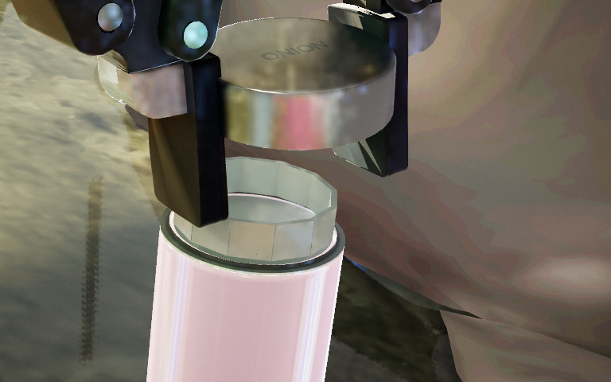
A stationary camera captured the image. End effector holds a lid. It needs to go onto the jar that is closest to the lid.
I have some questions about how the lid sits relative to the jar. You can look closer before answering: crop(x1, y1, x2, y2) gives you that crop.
crop(150, 0, 490, 340)
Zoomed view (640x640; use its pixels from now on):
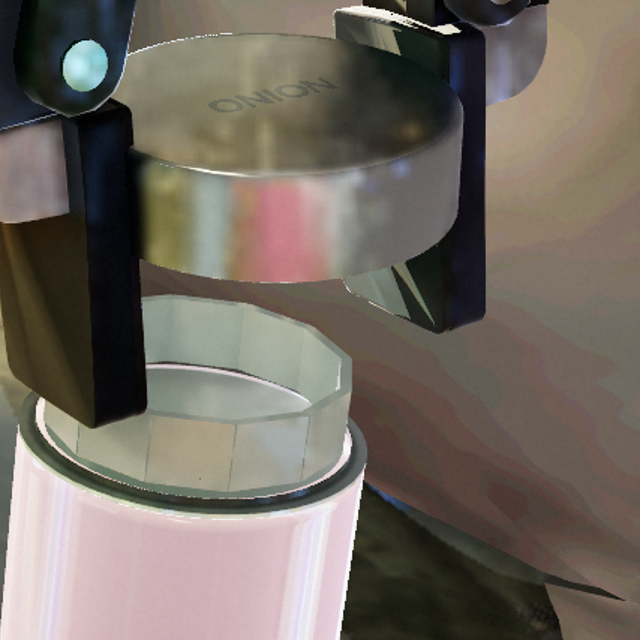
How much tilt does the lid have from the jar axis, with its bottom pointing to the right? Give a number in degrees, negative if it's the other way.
5.4
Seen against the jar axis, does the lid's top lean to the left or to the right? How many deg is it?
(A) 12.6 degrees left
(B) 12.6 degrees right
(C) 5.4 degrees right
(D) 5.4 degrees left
D
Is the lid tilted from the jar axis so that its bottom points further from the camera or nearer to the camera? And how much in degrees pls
4.1 degrees further
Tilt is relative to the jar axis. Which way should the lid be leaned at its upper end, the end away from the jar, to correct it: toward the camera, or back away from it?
Back away from it
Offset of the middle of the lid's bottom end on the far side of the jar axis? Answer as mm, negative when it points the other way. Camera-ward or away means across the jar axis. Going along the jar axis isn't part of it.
-8
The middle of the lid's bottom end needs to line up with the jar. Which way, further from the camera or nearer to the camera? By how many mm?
8 mm further
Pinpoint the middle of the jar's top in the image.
x=203, y=356
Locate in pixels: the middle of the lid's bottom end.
x=268, y=200
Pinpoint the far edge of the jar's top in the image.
x=211, y=297
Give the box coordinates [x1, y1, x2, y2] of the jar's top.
[49, 295, 353, 423]
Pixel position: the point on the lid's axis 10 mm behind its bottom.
x=270, y=120
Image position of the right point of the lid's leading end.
x=457, y=208
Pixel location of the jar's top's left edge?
x=49, y=337
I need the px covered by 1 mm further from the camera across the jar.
3.3
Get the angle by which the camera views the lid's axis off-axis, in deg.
65.6
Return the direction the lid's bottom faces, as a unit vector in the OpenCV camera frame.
[-0.03, 0.88, 0.47]
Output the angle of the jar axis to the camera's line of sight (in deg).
66.1
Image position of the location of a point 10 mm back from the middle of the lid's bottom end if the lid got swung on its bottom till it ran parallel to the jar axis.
x=279, y=118
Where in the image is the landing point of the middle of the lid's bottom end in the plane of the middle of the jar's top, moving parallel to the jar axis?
x=244, y=389
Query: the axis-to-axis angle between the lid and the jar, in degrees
6.8
